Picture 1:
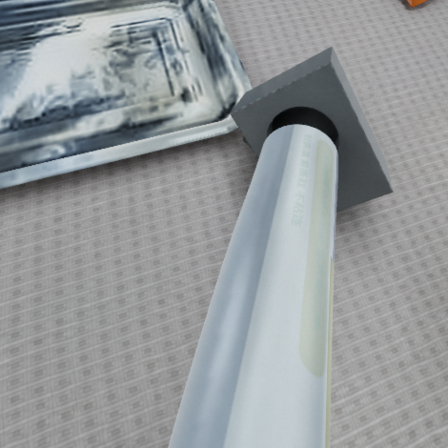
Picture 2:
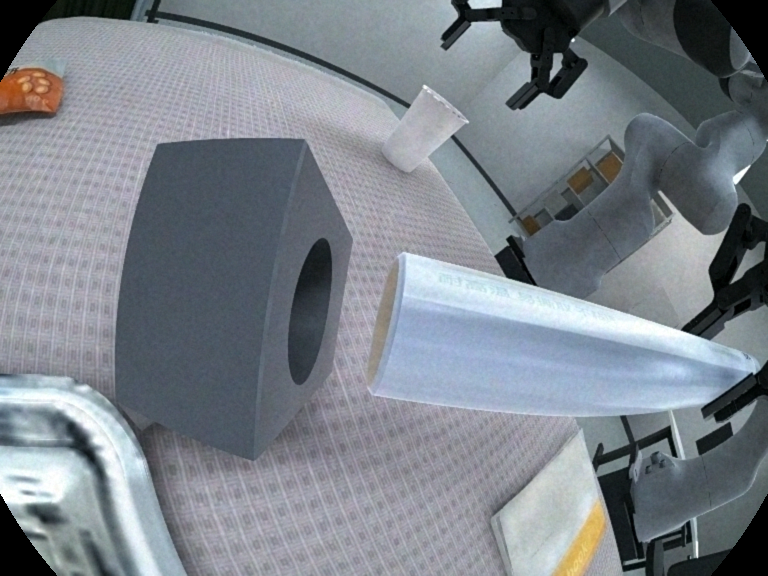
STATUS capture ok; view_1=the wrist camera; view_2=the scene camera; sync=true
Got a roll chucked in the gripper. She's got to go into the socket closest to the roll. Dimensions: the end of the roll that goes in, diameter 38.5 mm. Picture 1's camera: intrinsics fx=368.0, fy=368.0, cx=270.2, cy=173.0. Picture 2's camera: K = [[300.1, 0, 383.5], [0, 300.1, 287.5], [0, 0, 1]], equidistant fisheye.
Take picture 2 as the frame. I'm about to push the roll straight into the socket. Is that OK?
Not yet. Tilt the roll's back end 2° toward the top of the picture and 7° toward the viewer, pivoting on its leading end. Then guide it straight in.
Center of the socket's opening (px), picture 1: [302, 141]
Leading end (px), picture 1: [299, 156]
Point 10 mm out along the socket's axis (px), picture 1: [300, 149]
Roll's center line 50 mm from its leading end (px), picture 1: [288, 226]
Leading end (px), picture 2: [380, 321]
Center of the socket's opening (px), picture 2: [313, 311]
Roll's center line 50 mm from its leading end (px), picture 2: [538, 350]
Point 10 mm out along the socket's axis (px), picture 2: [350, 317]
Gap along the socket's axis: 17.9 mm
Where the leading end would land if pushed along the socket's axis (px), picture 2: [314, 310]
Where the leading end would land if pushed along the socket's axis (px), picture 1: [302, 141]
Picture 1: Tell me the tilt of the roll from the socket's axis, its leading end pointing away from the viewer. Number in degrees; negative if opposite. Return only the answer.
-7
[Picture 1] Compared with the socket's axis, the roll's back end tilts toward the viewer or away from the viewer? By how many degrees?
Away, 7°
